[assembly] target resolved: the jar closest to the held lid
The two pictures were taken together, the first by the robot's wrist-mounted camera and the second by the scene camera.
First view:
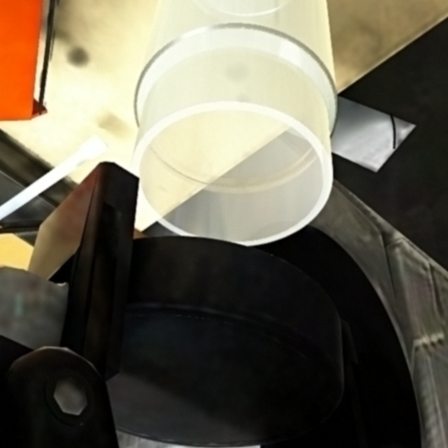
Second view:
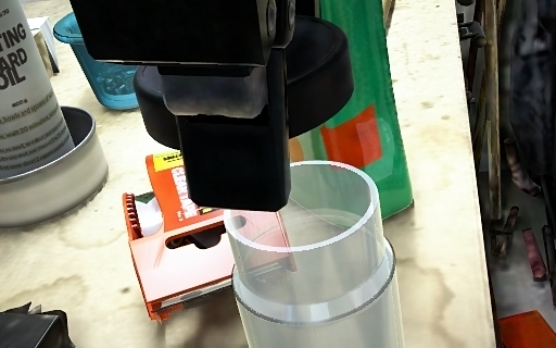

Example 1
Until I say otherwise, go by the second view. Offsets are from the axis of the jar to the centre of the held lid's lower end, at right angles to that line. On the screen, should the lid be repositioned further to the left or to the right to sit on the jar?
It should be repositioned further to the right.
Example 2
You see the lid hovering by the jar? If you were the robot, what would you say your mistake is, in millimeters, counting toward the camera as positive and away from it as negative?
-1.5 mm
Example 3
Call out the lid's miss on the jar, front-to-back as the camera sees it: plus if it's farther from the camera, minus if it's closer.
+1.5 mm
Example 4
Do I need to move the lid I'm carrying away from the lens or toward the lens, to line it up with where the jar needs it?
I need to move it toward the lens.
